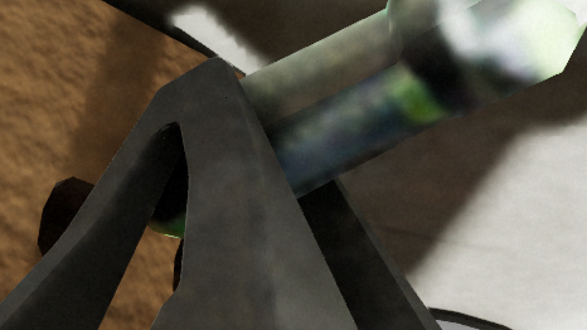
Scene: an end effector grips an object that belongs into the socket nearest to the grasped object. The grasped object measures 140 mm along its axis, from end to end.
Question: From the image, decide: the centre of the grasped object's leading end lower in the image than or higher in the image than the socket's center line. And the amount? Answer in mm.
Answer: 0.4 mm lower
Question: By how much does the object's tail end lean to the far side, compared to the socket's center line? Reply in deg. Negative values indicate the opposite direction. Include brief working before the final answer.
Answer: Leading end at (154, 199)
50 mm back along its center line: (387, 65)
If it were straight, that would be at (369, 85)
The difference has a component of 29.8 px to the far side
At about 3.45 px/mm, that's 29.8 / 3.45 = 8.6 mm
Its tail end leans asin(8.6 / 50) = 10° that way, so its leading end points to the near side
=> 10
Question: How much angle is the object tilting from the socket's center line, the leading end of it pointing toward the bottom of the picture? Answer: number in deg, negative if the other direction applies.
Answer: 1
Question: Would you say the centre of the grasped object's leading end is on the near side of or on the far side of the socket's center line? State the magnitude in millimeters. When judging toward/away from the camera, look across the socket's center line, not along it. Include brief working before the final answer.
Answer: Leading end at (154, 199), socket at (87, 233)
Gap along the axis ≈ 24.3 mm
Pushed straight in, it lands at (82, 238)
Its miss has a component of 6.5 px to the near side
Scale that way ≈ 3.94 px/mm
Offset = 6.5 / 3.94 = 1.6 mm
=> 1.6 mm to the near side
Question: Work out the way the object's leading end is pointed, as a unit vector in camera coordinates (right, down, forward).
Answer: [-0.69, 0.48, 0.54]
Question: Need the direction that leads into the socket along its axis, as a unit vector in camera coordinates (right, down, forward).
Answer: [-0.61, 0.42, 0.68]
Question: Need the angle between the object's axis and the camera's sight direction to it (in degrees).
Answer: 53
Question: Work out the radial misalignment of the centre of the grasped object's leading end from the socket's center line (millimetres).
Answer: 1.7
